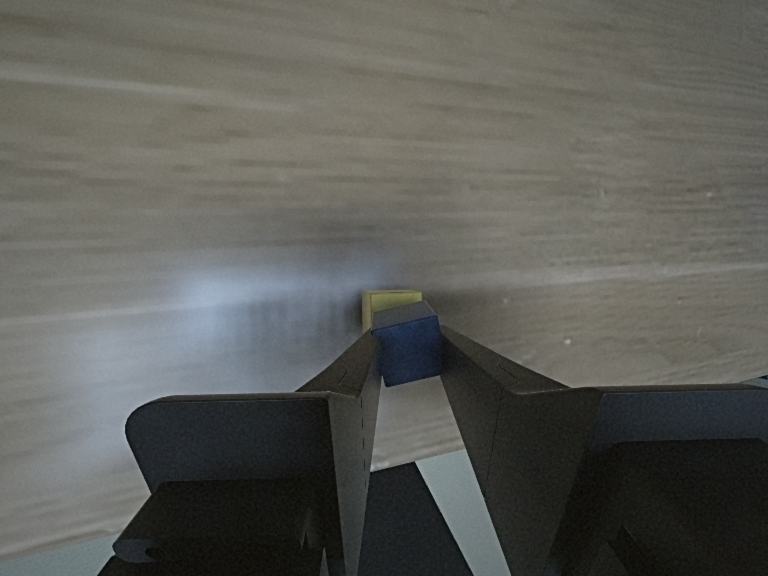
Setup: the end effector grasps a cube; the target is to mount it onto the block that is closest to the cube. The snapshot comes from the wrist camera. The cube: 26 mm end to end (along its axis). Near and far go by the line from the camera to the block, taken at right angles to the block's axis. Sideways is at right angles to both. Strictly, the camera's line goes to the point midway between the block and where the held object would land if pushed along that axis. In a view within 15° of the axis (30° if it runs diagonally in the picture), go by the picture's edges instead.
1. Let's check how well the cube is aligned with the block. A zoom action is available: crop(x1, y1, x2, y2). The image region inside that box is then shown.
crop(330, 250, 470, 390)
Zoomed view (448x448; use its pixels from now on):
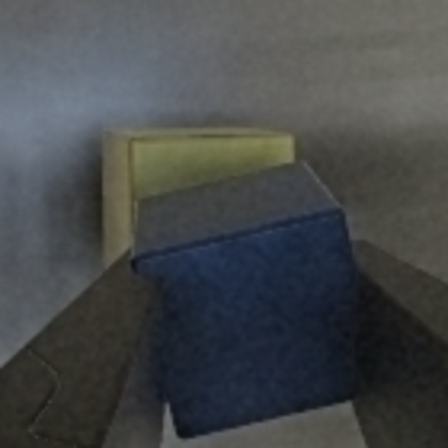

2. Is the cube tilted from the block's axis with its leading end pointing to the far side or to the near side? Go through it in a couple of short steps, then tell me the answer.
Leading end at [237, 254]
20 mm back along its center line: [253, 308]
If it were straight, that would be at [288, 285]
The difference has a component of 17.9 px to the near side
At about 7.42 px/mm, that's 17.9 / 7.42 = 2.4 mm
Its back end leans asin(2.4 / 20) = 7° that way, so its leading end points to the far side
So: Far side

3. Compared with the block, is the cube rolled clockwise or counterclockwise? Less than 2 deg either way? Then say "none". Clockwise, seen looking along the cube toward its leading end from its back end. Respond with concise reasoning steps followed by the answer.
Across its leading end, its midline runs from [154, 274] to [321, 234]
Matched to the block, that would run from [151, 254] to [322, 254]
So it's rolled about 14° counterclockwise
So: Counterclockwise

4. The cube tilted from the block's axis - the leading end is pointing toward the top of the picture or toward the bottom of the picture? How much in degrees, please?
Up, 14 deg

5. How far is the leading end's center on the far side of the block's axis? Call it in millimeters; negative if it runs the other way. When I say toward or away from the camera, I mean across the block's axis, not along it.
2.8

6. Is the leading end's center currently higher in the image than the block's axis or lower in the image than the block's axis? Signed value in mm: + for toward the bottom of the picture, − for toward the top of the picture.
2.8

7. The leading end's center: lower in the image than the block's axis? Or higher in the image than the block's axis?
Lower

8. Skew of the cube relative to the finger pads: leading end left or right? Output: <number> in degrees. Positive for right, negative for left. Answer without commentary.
0

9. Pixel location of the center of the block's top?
[215, 221]

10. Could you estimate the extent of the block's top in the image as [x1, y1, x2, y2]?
[129, 132, 297, 314]

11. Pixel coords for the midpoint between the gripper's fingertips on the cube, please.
[236, 279]

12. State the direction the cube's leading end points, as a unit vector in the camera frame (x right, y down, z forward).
[-0.02, -0.18, 0.98]

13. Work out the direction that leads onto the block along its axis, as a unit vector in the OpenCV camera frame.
[-0.24, -0.03, 0.97]

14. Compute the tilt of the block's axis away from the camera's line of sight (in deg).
19 deg

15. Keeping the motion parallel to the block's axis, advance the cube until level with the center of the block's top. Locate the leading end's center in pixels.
[221, 245]
